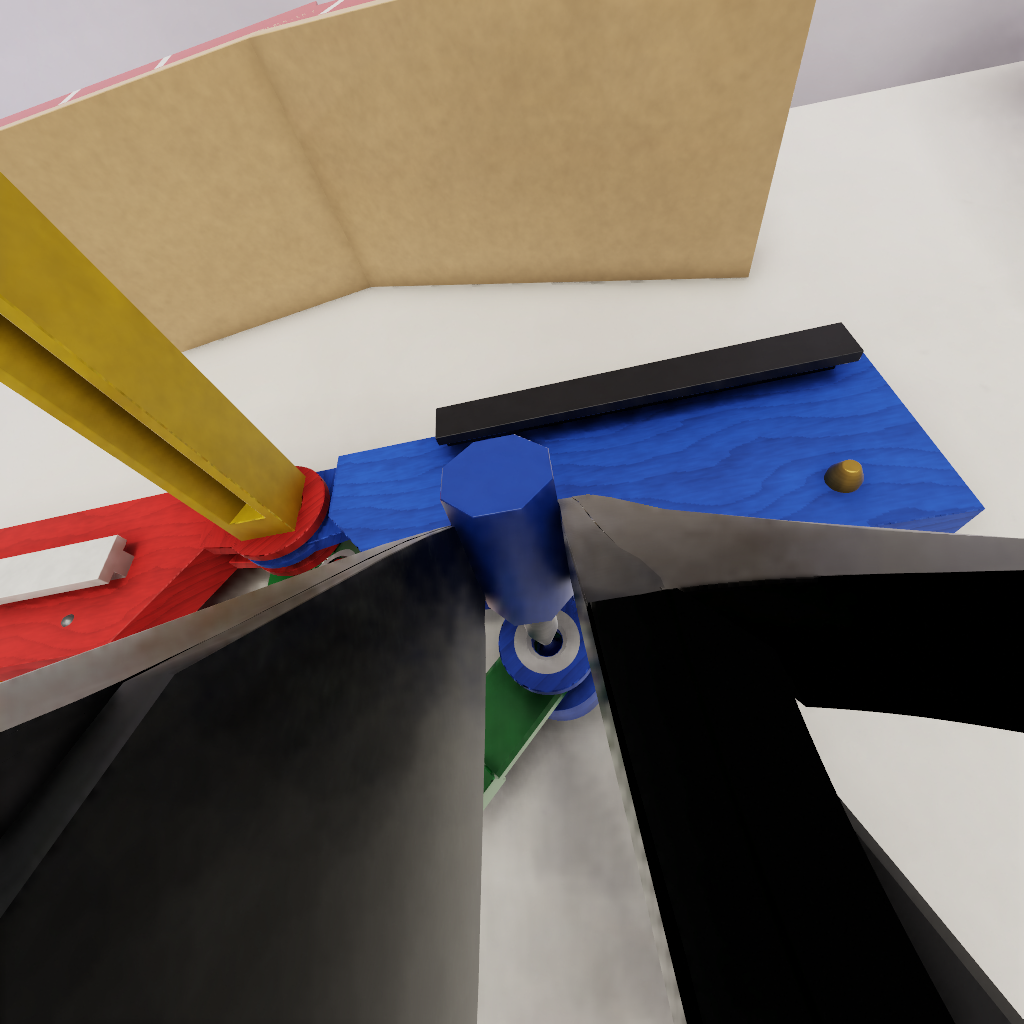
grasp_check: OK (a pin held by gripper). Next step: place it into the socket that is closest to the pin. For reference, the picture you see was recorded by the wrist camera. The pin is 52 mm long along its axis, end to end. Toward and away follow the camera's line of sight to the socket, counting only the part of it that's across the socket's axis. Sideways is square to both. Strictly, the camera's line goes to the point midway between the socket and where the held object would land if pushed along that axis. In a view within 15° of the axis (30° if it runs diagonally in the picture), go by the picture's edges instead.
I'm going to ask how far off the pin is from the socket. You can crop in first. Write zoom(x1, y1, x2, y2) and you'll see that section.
zoom(480, 550, 620, 690)
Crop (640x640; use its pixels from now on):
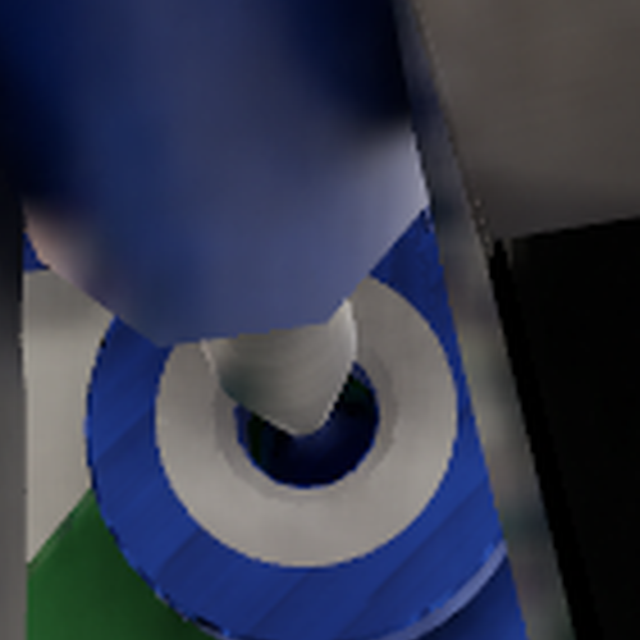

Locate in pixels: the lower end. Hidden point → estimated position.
[303, 413]

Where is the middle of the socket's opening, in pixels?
[304, 409]

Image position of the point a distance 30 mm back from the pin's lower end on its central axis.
[196, 62]

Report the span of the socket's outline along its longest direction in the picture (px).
164 px

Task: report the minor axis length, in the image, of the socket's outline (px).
159 px

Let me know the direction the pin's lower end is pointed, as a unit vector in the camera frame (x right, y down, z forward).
[0.19, 0.66, 0.72]

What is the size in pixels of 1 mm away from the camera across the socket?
18.8

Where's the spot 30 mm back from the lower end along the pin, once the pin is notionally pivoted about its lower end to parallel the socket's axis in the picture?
[191, 185]

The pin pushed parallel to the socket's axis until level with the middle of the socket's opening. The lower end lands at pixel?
[321, 450]

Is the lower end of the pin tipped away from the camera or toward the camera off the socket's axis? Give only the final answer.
Toward

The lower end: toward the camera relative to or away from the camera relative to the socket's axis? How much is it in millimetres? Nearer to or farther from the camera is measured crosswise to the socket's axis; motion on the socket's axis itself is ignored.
Toward, 2.3 mm

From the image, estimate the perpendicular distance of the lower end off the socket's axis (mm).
2.3 mm
